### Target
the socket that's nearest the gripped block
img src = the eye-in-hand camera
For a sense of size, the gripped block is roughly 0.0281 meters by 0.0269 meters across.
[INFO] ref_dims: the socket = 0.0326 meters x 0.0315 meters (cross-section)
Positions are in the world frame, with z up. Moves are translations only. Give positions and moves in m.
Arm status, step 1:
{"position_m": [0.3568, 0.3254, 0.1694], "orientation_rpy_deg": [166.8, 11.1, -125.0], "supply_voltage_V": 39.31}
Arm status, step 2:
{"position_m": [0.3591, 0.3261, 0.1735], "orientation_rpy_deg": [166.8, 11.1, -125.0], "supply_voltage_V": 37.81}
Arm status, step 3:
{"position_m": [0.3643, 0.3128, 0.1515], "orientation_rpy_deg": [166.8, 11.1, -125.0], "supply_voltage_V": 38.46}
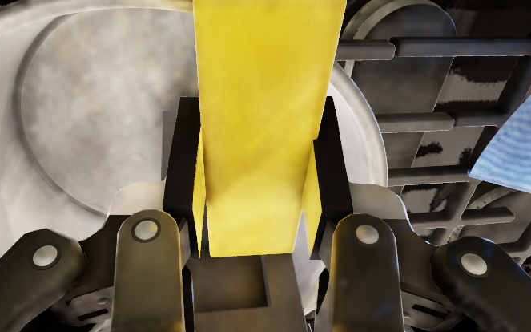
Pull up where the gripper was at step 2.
[0.3591, 0.3261, 0.1735]
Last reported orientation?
[166.8, 11.1, -125.0]
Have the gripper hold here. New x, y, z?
[0.3643, 0.3128, 0.1515]
